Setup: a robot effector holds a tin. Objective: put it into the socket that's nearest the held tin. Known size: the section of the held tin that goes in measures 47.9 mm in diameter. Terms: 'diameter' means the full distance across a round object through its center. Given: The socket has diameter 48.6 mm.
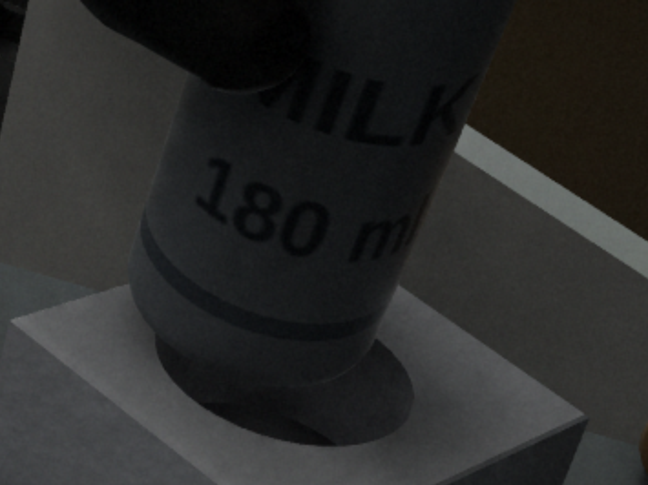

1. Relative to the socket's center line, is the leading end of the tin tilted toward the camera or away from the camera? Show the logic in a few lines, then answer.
If it were straight, the tin would be seen about 60° from end-on
It's seen about 53° from end-on
Its rear end leans 60 - 53 = 7° toward the camera, so its leading end points away from the camera
Answer: away
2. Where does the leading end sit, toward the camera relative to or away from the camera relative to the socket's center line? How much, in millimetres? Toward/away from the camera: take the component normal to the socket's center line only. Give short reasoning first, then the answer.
Leading end at (250, 302), socket at (286, 365)
Gap along the axis ≈ 4.4 mm
Pushed straight in, it lands at (244, 322)
Its miss has a component of 29.8 px away from the camera
Scale that way ≈ 2.79 px/mm
Offset = 29.8 / 2.79 = 10.7 mm
Answer: away, 10.7 mm
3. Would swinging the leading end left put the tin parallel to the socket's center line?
no
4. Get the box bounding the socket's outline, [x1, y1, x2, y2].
[155, 291, 413, 446]
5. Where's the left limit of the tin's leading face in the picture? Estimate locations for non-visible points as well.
(129, 260)
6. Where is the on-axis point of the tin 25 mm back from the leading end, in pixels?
(289, 197)
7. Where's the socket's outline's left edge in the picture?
(157, 327)
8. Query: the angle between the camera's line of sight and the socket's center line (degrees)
59°
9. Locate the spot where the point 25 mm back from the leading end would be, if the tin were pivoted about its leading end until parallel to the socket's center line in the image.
(284, 187)
